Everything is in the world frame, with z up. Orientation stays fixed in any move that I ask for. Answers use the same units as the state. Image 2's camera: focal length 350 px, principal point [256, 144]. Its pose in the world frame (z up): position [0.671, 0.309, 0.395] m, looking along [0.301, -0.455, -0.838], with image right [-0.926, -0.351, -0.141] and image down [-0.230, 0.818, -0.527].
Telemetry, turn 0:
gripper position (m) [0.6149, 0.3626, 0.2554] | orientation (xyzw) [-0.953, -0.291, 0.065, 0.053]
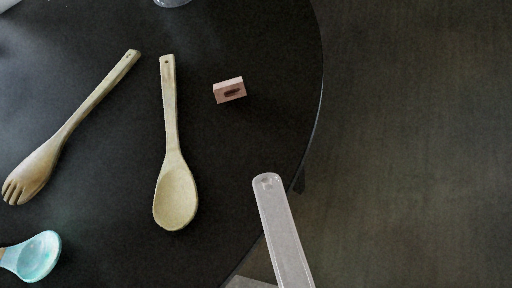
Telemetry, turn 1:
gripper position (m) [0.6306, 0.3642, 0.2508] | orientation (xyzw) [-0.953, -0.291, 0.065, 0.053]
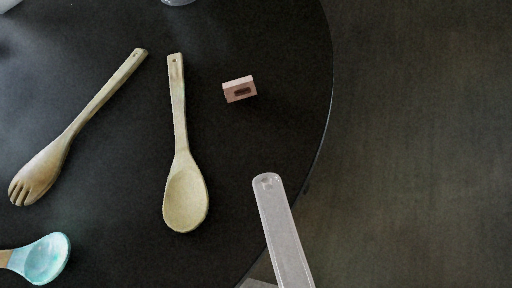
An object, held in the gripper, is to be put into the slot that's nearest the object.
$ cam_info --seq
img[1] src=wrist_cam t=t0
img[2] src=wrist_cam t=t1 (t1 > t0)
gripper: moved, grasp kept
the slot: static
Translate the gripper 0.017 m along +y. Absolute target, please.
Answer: [0.6306, 0.3812, 0.2508]

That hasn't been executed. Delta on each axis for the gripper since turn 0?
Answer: [0.0157, 0.0016, -0.0046]

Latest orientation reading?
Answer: [-0.953, -0.291, 0.065, 0.053]
